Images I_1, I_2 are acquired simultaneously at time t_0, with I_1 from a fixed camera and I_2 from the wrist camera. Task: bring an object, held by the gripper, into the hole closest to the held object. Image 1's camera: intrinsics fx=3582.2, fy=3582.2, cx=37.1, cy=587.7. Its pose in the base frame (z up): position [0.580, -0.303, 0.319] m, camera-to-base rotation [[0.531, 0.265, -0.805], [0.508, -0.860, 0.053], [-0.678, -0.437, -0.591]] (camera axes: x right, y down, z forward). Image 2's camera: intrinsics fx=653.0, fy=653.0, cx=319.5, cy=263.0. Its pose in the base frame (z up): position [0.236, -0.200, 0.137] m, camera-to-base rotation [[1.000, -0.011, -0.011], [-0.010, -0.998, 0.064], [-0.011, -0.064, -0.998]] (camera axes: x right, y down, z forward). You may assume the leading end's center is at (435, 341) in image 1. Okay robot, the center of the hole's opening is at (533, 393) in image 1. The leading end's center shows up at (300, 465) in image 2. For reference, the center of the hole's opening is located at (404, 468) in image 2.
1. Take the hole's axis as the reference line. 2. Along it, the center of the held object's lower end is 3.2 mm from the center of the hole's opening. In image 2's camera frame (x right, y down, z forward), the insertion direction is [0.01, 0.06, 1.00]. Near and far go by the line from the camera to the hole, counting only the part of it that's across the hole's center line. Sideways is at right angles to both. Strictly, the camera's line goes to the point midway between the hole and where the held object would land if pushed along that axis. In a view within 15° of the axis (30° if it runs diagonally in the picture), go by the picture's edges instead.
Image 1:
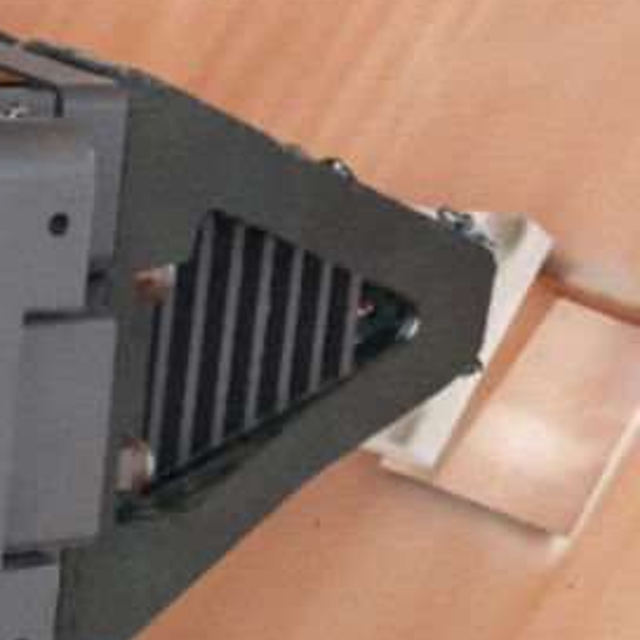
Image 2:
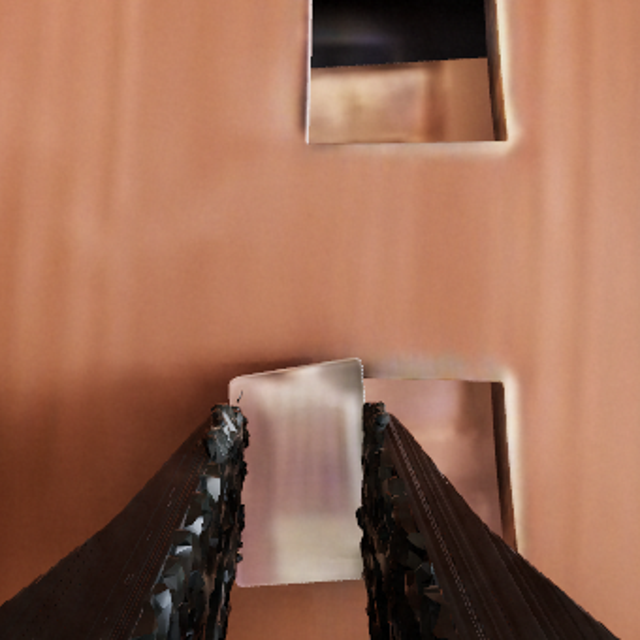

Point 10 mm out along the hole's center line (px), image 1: (484, 355)
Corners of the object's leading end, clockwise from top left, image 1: (437, 218), (557, 240), (433, 470), (317, 439)
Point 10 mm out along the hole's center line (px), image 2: (412, 484)
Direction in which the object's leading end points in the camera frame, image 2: [-0.01, 0.09, 1.00]
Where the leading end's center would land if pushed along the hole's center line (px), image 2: (301, 460)
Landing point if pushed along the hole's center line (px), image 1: (451, 353)
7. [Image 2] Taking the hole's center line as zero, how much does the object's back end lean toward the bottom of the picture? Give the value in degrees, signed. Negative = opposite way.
-1
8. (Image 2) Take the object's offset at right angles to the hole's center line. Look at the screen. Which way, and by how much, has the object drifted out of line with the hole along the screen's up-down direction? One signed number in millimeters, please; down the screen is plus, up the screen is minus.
-1.2 mm
